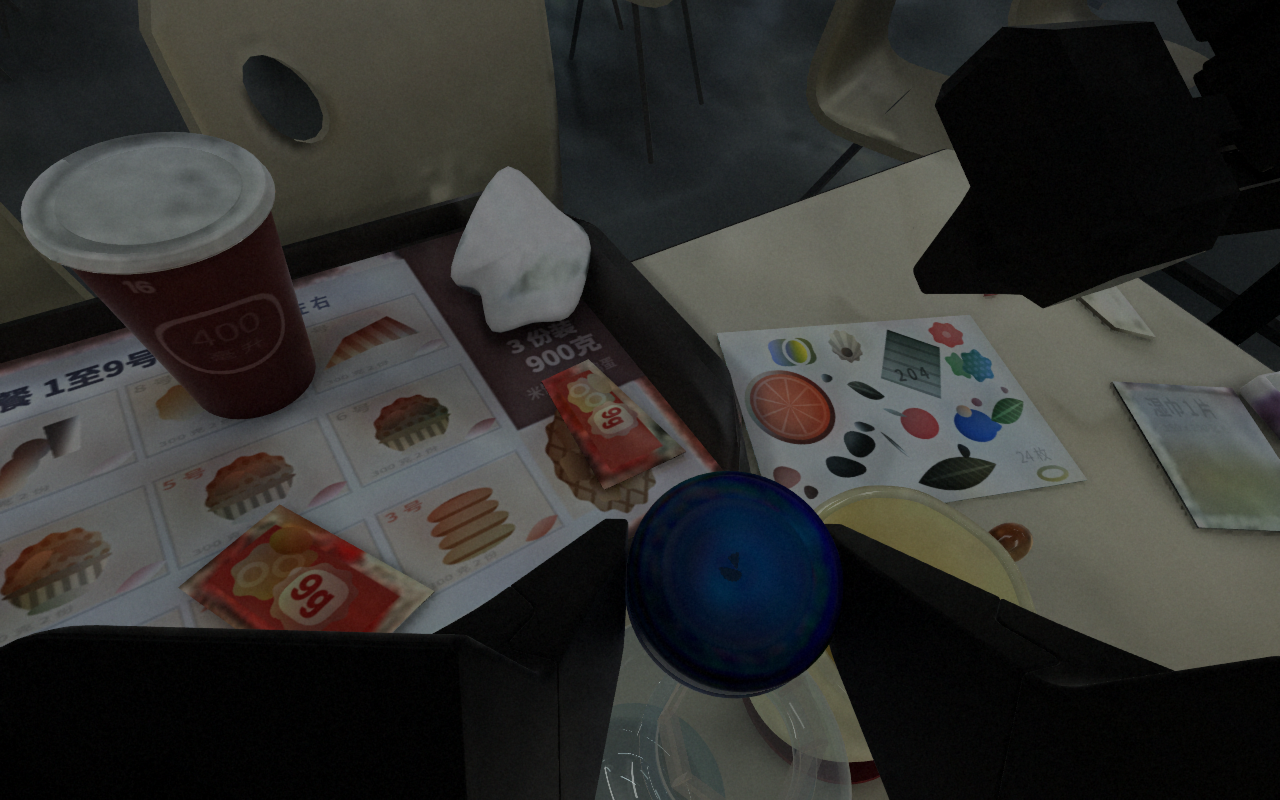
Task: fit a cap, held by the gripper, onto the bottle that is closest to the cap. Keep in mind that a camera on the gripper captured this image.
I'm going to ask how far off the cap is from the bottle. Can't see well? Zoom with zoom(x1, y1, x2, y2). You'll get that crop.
zoom(460, 260, 1000, 800)
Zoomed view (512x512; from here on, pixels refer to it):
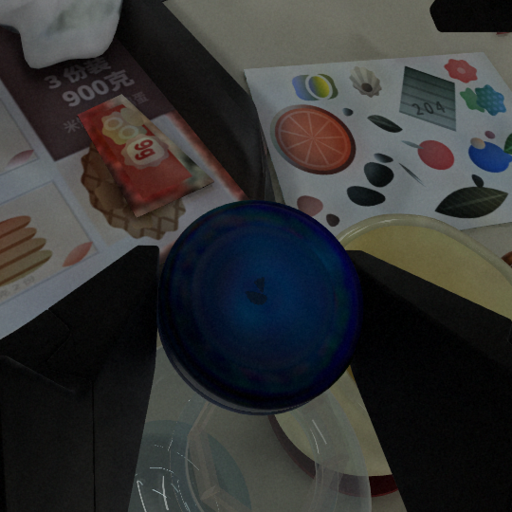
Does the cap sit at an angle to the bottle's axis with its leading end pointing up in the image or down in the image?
up
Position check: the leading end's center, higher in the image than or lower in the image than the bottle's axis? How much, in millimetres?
higher, 17.7 mm
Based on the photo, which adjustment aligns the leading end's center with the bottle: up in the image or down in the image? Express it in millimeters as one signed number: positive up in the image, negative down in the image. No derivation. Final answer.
-17.7
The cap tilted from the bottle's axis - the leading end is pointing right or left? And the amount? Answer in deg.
right, 7 deg
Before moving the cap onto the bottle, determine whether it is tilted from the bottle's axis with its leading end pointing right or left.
right
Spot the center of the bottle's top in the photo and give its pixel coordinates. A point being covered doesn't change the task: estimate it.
(273, 440)
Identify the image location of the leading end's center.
(249, 313)
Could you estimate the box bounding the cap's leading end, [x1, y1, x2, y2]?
[157, 224, 342, 415]
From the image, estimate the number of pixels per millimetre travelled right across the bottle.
5.5
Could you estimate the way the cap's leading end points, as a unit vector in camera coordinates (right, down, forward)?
[-0.01, 0.46, 0.89]
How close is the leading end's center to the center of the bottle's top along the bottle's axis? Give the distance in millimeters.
14.2 mm
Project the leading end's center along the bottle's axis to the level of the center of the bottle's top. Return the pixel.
(232, 338)
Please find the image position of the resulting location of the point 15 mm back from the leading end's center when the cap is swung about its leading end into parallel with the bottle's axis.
(272, 279)
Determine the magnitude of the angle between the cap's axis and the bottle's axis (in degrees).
12 deg
